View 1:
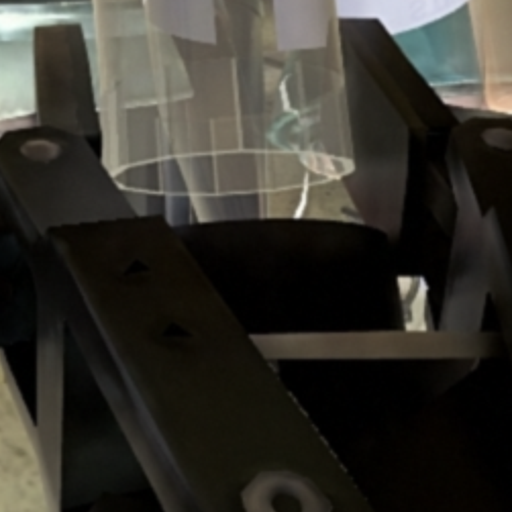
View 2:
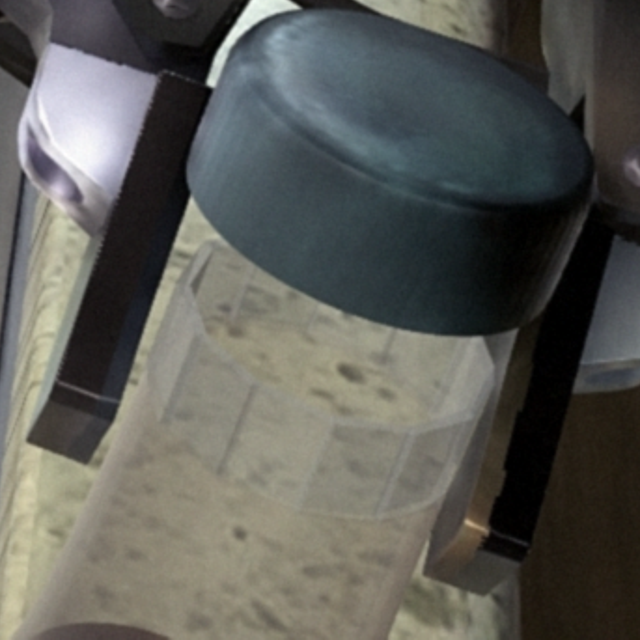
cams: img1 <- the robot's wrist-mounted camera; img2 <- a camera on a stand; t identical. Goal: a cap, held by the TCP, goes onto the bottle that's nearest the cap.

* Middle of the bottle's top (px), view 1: x=227, y=174
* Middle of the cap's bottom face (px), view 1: x=233, y=250
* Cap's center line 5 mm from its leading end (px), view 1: x=237, y=288
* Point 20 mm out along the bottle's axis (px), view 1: x=239, y=322
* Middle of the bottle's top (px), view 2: x=337, y=328
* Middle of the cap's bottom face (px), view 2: x=368, y=227
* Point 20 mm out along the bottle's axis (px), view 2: x=400, y=175
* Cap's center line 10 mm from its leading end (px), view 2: x=401, y=147
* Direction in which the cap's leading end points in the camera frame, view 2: [-0.35, 0.84, 0.41]
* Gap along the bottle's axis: 11 mm
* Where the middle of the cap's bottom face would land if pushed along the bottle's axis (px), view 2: x=335, y=309
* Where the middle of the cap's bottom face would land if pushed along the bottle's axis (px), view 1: x=227, y=170
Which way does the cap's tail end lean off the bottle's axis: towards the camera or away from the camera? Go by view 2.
Away
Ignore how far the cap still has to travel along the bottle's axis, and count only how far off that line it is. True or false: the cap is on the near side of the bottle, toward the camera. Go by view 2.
False
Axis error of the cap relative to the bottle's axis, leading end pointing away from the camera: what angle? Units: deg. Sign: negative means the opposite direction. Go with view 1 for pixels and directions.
4
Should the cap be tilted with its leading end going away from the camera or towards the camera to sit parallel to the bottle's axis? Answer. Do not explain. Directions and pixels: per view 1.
Towards
